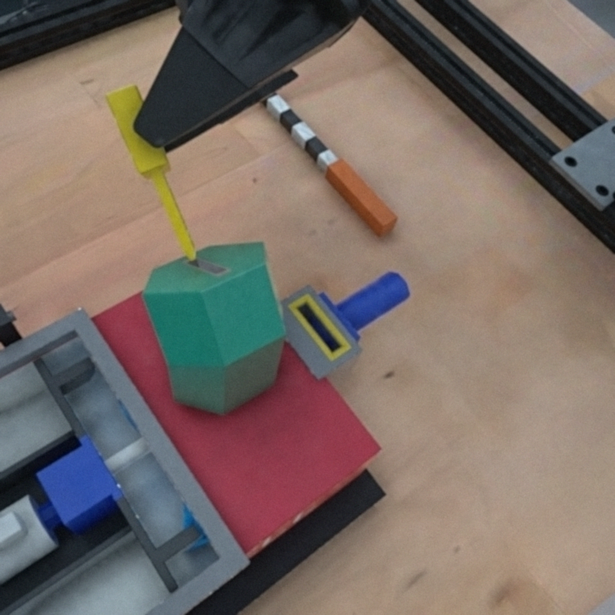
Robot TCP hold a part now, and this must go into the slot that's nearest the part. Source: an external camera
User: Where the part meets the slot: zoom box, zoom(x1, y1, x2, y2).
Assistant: zoom(40, 50, 370, 380)
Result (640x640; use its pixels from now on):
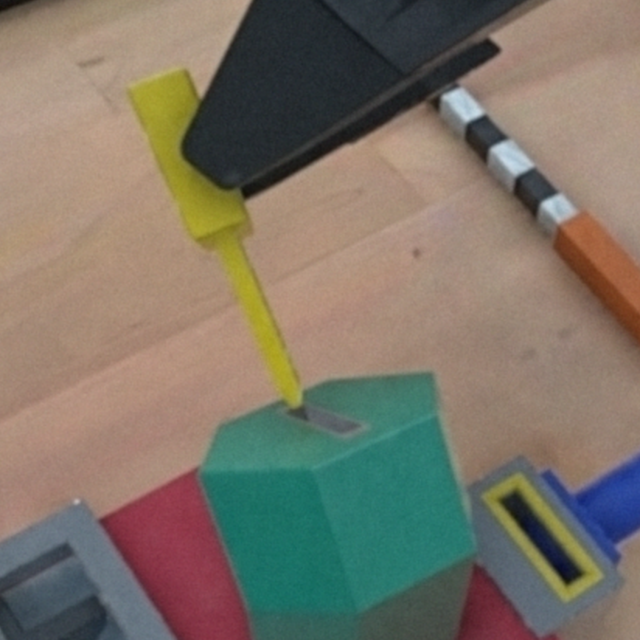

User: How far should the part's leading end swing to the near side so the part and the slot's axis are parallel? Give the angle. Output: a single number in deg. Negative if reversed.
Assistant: -13

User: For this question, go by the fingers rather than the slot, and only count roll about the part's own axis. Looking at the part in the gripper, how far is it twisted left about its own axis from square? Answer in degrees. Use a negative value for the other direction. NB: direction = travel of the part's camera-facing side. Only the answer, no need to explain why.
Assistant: +10

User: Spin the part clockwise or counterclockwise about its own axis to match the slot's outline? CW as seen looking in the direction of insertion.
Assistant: counterclockwise

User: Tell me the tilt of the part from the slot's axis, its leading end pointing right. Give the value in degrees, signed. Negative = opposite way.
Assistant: +5

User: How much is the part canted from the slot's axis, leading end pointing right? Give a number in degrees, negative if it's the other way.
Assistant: +5
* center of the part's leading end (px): (297, 403)
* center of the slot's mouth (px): (321, 418)
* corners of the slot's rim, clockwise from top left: (282, 412), (303, 403), (363, 425), (341, 435)
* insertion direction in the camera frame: [0.23, 0.89, 0.40]
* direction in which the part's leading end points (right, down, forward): [0.36, 0.91, 0.19]
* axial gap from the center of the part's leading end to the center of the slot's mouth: 4 mm
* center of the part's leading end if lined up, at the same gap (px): (314, 398)
